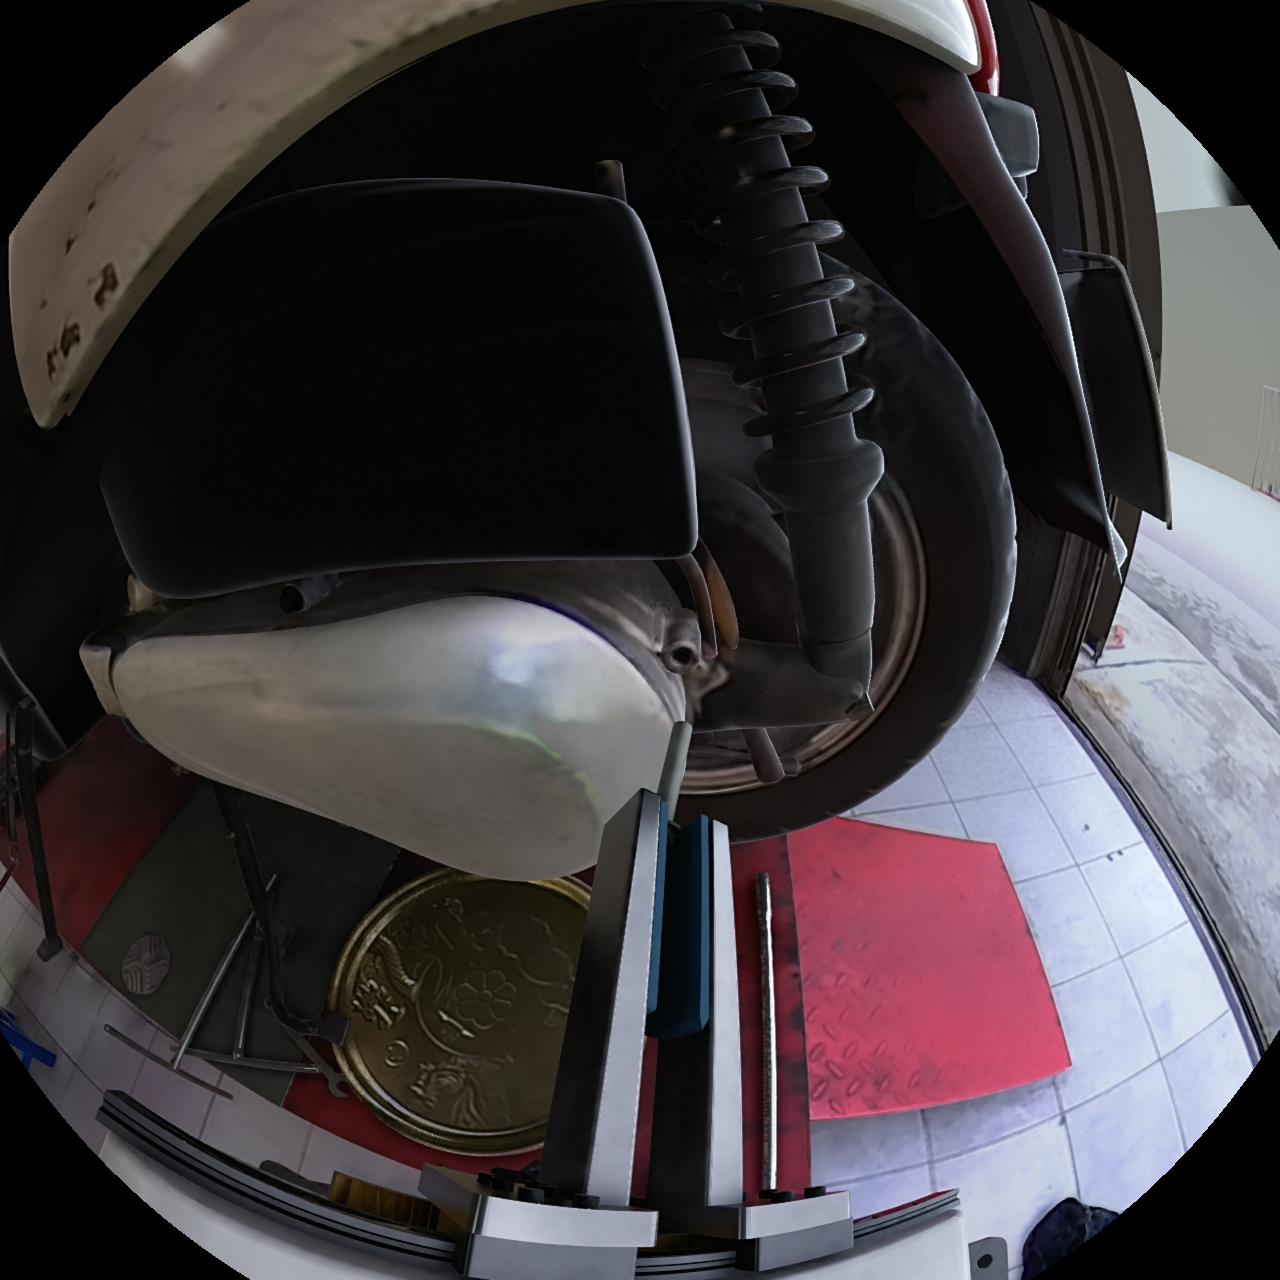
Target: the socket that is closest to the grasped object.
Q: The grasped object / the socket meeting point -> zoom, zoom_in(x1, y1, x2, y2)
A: zoom_in(560, 620, 820, 880)
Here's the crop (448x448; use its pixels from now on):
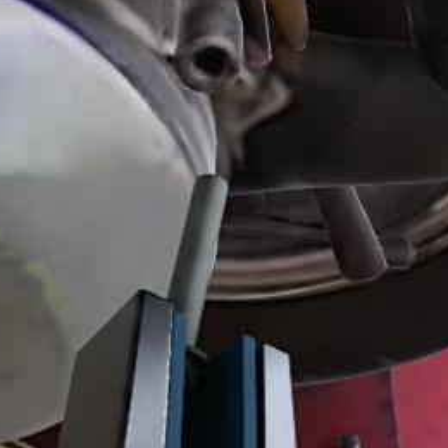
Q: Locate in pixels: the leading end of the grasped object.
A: (211, 182)
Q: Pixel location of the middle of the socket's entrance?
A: (207, 65)
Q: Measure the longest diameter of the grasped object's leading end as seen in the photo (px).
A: 34 px
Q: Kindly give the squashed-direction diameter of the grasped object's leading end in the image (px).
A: 20 px
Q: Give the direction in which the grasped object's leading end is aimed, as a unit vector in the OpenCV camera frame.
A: [0.22, -0.69, 0.69]
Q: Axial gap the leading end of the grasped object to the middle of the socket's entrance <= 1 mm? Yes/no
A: No
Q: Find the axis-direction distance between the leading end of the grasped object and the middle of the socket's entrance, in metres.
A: 0.041 m
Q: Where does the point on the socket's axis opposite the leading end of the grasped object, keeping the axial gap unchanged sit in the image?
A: (198, 191)
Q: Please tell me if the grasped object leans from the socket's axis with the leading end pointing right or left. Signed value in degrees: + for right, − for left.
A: 7
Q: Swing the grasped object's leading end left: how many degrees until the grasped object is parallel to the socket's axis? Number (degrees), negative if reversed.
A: 7
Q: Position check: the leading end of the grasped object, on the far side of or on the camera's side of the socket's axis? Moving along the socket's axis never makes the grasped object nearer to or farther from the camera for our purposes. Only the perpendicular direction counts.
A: Camera's side
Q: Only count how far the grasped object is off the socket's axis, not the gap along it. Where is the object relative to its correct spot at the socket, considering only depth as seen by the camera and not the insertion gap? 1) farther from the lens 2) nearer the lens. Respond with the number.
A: 2
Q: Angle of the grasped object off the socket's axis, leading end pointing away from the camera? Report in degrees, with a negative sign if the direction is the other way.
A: -14
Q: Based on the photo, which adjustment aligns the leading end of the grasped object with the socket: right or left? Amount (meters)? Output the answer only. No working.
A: Left, 0.002 m
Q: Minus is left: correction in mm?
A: -2 mm
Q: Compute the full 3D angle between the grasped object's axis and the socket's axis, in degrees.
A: 15°
